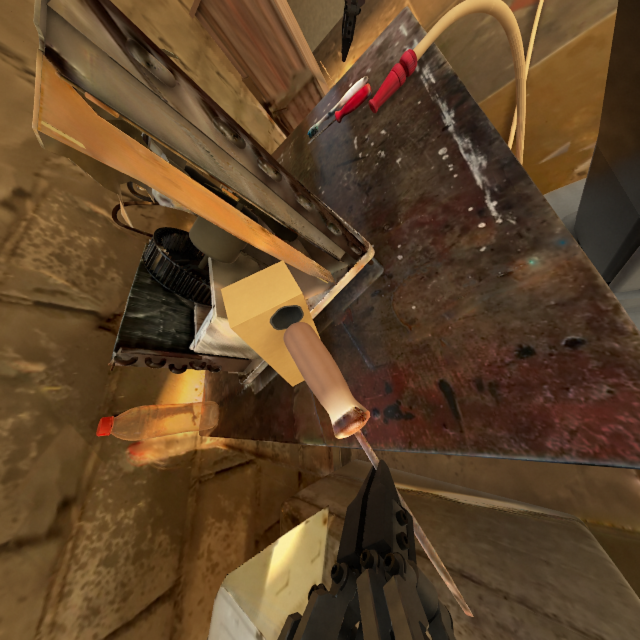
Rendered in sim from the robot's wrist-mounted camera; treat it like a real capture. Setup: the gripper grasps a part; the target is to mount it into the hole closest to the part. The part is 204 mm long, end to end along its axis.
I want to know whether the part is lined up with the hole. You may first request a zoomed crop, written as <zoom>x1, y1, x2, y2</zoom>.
<zoom>230, 270, 410, 450</zoom>
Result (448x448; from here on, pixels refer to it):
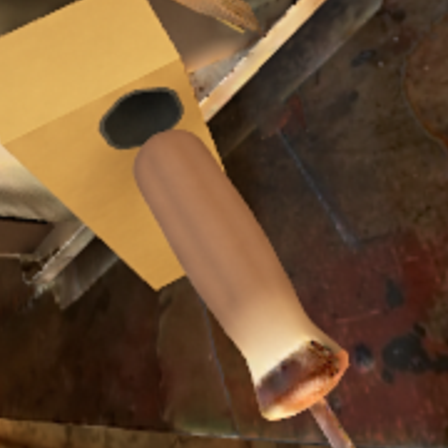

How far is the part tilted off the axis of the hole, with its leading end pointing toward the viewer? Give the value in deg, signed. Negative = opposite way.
6

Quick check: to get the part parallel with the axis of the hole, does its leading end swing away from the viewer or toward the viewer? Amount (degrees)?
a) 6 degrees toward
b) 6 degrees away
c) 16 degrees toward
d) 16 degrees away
b

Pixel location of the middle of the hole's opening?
(142, 119)

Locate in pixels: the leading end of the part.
(159, 145)

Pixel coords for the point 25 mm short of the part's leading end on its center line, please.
(190, 195)

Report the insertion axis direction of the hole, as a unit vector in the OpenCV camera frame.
[-0.42, -0.71, 0.57]

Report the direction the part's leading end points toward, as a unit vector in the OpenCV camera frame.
[-0.52, -0.72, 0.47]

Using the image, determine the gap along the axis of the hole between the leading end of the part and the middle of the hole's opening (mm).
16

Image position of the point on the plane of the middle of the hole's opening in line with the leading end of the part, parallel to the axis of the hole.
(145, 117)
